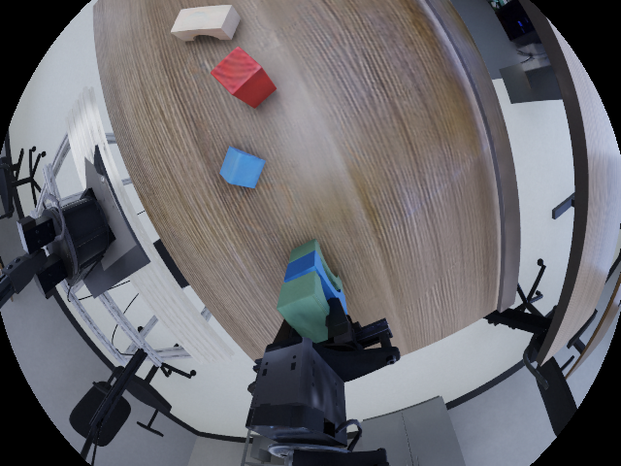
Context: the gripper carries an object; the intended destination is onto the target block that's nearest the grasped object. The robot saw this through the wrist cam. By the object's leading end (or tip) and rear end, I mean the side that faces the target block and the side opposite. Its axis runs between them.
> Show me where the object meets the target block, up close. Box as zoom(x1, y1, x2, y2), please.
zoom(260, 250, 370, 360)
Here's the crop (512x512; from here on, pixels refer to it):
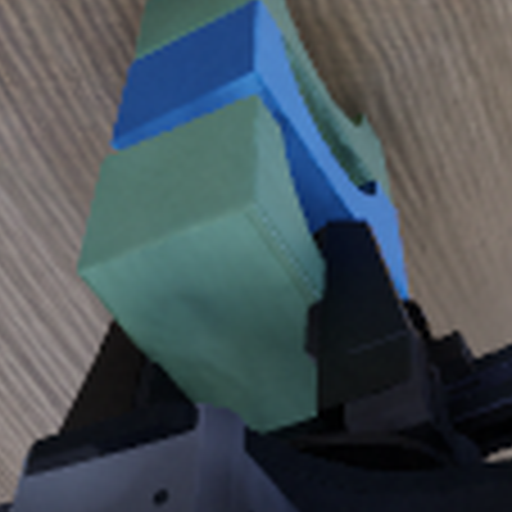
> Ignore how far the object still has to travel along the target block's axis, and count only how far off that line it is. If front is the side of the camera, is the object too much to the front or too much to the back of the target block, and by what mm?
Too much to the back, 2 mm.
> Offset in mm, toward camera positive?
-2 mm
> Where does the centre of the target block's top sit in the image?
[267, 229]
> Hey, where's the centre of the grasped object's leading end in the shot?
[263, 249]
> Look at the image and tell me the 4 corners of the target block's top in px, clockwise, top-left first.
[105, 142], [256, 69], [413, 302], [275, 358]
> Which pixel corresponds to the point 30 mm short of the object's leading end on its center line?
[260, 370]
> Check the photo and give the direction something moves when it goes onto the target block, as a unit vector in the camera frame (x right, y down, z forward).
[0.03, -0.36, 0.93]
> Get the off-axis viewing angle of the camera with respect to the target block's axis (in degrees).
38 deg
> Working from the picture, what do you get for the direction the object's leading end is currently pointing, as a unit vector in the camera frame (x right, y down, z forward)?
[0.04, -0.37, 0.93]
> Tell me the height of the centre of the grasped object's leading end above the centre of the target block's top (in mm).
3 mm
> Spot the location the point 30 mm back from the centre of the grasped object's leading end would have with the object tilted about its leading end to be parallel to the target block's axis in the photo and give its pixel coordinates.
[260, 368]
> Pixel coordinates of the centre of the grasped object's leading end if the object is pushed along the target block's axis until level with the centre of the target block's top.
[263, 238]
